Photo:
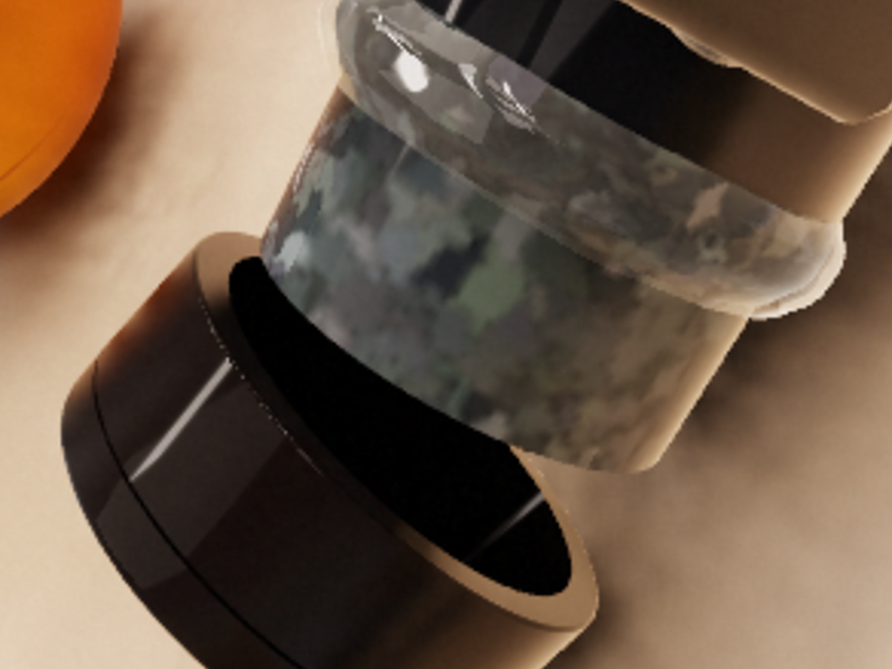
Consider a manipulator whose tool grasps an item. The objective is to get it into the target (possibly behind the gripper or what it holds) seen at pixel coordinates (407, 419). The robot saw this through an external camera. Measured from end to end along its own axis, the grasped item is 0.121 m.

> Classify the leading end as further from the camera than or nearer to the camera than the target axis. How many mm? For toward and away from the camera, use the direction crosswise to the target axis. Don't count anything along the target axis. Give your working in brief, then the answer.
Leading end at (466, 338), target at (407, 419)
Gap along the axis ≈ 9.0 mm
Pushed straight in, it lands at (400, 405)
Its miss has a component of 4.2 px further from the camera
Scale that way ≈ 3.1 px/mm
Offset = 4.2 / 3.1 = 1.4 mm
So: Further, 1.4 mm
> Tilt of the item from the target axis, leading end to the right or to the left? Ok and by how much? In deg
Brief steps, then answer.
Leading end at (466, 338)
30 mm back along its center line: (632, 42)
If it were straight, that would be at (704, 96)
The difference has a component of 87.9 px to the left
At about 11.71 px/mm, that's 87.9 / 11.71 = 7.5 mm
Its rear end leans asin(7.5 / 30) = 14° that way, so its leading end points to the right
So: Right, 14°
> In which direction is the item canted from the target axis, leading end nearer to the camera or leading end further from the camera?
Further
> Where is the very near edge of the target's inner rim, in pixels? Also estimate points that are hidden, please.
(353, 476)
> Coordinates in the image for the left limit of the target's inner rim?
(243, 257)
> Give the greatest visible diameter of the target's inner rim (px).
461 px
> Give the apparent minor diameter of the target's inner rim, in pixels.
134 px
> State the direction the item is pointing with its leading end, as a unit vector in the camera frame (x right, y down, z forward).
[-0.47, 0.82, 0.33]
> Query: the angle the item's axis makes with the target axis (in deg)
15°
